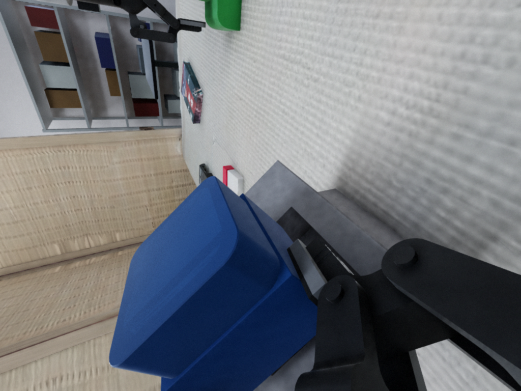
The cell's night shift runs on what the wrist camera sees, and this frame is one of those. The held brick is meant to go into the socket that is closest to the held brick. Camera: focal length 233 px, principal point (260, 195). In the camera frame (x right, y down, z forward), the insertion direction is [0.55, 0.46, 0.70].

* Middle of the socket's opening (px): (283, 278)
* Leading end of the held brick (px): (262, 299)
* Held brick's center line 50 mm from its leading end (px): (188, 259)
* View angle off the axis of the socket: 31 degrees
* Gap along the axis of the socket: 7.8 mm
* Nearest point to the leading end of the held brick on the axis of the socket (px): (276, 275)
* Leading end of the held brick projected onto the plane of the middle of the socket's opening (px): (270, 301)

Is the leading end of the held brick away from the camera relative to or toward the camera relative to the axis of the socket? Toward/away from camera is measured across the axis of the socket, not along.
Away

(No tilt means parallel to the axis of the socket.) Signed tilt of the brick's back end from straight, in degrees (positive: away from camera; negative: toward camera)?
+10°

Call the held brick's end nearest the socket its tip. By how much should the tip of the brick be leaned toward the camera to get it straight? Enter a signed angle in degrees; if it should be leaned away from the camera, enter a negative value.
-10°

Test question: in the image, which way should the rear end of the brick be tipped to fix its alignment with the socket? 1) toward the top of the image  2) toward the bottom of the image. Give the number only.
2

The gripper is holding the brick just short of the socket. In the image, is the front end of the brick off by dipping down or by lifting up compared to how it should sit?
down

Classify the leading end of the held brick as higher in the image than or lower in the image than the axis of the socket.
Lower
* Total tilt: 13 degrees
